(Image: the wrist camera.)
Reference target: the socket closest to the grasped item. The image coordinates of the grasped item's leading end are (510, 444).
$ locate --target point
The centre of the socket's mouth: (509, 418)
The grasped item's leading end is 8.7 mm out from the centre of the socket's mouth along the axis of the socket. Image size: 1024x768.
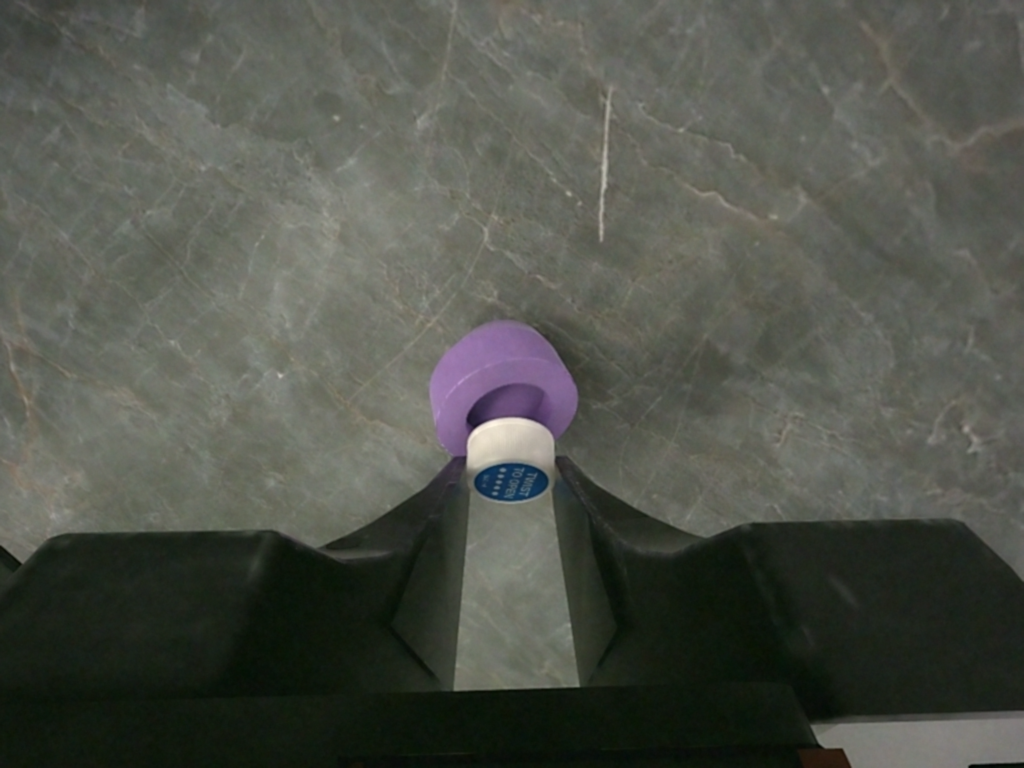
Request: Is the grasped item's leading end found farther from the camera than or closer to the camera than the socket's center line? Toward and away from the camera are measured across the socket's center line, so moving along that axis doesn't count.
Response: Farther
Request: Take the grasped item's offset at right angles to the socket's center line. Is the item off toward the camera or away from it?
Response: away
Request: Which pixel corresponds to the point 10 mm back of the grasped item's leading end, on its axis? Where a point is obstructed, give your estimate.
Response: (511, 468)
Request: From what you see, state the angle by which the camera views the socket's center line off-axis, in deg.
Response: 47
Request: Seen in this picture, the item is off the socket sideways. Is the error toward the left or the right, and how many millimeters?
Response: Toward the left, 3.1 mm
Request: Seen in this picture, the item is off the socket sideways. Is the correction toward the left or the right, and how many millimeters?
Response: Toward the right, 3.1 mm
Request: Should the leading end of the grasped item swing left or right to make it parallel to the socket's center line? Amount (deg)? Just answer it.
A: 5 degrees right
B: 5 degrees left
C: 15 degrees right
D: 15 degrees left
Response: D
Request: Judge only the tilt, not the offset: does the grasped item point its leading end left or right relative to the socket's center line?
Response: Right
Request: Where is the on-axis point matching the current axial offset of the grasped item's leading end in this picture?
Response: (516, 435)
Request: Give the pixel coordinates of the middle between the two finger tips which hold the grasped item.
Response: (510, 445)
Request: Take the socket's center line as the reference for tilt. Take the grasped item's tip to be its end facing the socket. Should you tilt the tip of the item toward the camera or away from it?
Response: away
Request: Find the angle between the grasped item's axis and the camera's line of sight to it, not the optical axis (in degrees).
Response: 55
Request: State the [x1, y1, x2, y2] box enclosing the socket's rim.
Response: [465, 383, 552, 449]
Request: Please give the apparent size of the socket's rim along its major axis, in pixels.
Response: 90
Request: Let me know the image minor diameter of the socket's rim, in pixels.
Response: 61
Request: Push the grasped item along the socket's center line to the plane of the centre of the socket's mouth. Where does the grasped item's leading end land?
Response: (504, 427)
